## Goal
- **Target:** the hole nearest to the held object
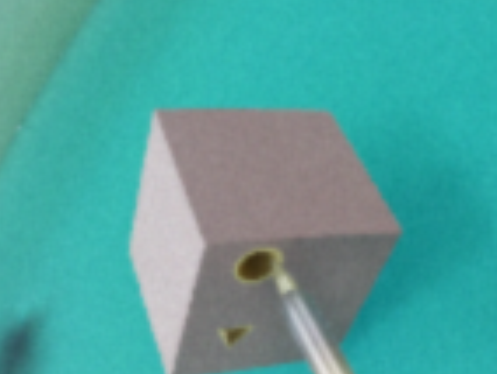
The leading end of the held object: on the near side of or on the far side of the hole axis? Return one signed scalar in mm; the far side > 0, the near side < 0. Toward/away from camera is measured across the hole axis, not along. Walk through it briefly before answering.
Leading end at [271, 259], hole at [258, 265]
Gap along the axis ≈ 1.1 mm
Pushed straight in, it lands at [270, 255]
Its miss has a component of 4.2 px to the near side
Scale that way ≈ 2.43 px/mm
Offset = 4.2 / 2.43 = 1.7 mm
So: -1.7

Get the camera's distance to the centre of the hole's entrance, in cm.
17.8 cm

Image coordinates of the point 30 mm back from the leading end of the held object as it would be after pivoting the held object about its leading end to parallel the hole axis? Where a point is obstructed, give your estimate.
[315, 357]
